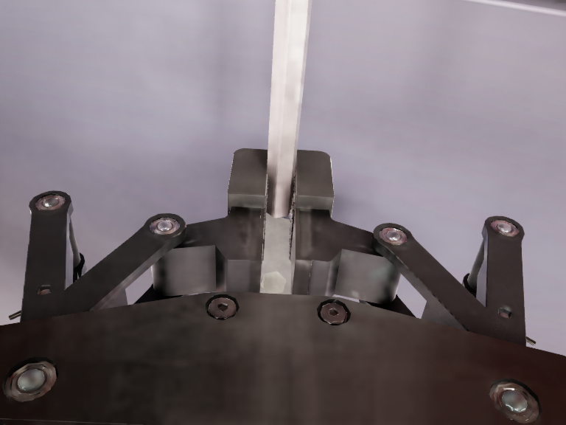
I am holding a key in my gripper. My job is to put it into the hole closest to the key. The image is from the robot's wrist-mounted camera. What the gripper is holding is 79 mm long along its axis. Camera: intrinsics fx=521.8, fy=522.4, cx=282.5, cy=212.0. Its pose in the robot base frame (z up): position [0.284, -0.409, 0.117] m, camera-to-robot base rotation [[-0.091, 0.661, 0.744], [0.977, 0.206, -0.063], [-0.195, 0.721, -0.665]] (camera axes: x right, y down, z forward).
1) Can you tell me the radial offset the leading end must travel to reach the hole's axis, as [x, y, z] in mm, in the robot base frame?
[0.8, 0.9, 3.7]
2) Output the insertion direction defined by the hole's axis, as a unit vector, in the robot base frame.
[0.98, 0.00, -0.21]
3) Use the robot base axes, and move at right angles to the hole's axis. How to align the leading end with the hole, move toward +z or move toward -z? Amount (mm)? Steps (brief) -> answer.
Move to the right ≈ 0.3 mm, along [-0.03, 0.99, -0.14]
Move further from the camera ≈ -3.9 mm, along [-0.21, -0.14, -0.97]
z: 0.3 × -0.14 + -3.9 × -0.97 = 3.7 mm
So: 3.7 mm +z
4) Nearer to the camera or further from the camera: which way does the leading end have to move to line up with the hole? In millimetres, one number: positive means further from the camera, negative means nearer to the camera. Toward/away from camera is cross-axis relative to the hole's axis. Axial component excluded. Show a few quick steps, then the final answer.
Leading end at (278, 209), hole at (273, 282)
Gap along the axis ≈ 34.1 mm
Pushed straight in, it lands at (273, 269)
Its miss has a component of 13.0 px further from the camera
Scale that way ≈ 3.32 px/mm
Offset = 13.0 / 3.32 = 3.9 mm
So: -3.9
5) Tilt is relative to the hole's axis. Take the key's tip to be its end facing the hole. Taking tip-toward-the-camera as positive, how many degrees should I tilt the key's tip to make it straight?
-16 degrees
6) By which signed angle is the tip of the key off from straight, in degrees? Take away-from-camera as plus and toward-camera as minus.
-16°
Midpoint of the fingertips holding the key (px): (279, 179)
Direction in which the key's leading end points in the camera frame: [-0.06, 0.71, 0.70]
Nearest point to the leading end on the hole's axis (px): (278, 225)
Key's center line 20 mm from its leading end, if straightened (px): (282, 158)
